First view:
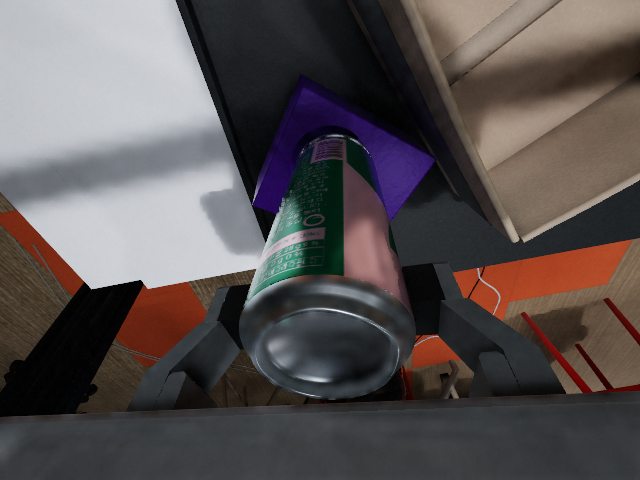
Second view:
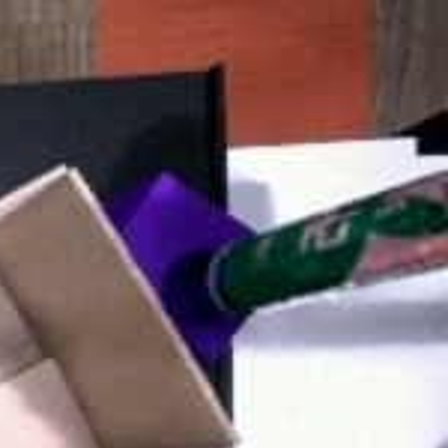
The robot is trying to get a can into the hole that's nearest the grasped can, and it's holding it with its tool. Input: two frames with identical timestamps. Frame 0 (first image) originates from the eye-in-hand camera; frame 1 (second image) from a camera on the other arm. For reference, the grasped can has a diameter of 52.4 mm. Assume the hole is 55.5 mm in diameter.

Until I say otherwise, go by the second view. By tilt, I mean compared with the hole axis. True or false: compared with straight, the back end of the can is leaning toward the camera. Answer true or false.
false

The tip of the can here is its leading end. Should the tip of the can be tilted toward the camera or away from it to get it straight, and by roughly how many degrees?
Away from the camera, 6.6°

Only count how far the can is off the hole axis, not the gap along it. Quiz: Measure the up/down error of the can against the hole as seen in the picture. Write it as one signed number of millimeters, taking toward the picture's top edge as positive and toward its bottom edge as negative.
-2.7 mm

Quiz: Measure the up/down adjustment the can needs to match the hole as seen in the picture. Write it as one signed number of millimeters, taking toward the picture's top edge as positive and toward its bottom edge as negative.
+2.7 mm

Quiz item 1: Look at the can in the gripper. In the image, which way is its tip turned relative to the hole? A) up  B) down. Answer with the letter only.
A

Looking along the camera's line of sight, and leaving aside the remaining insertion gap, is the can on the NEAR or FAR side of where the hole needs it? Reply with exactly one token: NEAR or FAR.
NEAR

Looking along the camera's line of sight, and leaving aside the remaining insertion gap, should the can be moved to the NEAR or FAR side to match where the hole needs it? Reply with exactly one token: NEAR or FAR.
FAR
